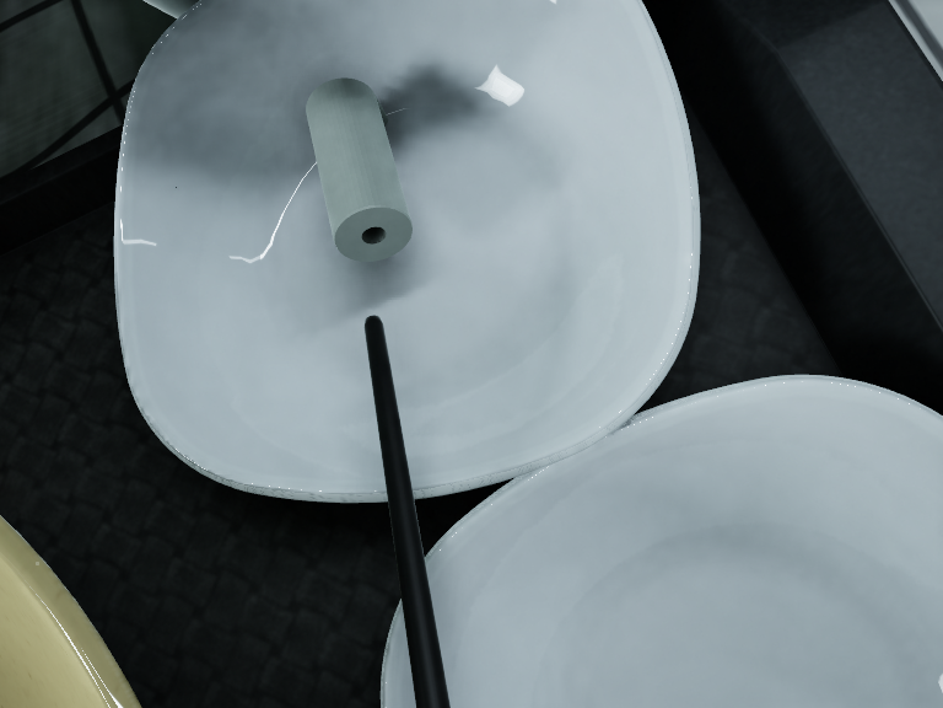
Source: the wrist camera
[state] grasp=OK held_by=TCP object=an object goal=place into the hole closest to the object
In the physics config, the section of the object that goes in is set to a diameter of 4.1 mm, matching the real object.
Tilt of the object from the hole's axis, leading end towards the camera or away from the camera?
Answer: towards

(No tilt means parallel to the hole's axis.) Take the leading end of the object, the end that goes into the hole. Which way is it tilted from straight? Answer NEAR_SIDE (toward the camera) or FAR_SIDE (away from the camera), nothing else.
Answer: NEAR_SIDE

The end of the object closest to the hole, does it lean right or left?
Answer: It leans right.

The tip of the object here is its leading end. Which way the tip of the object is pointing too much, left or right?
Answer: It points too much to the right.

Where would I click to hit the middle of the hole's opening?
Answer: (373,235)

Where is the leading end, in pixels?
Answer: (372,317)

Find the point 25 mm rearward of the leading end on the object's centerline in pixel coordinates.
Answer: (390,432)

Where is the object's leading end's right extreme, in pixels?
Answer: (381,316)

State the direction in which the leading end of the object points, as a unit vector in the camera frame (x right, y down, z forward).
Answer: [-0.19, -0.85, 0.50]

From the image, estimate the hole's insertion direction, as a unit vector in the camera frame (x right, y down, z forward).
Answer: [-0.24, -0.81, 0.53]

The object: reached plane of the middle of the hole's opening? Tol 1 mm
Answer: no

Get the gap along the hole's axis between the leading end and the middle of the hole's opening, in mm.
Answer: 21 mm

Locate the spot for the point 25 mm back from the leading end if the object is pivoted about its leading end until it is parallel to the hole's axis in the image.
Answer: (398,427)

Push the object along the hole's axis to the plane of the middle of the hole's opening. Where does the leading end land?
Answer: (354,239)
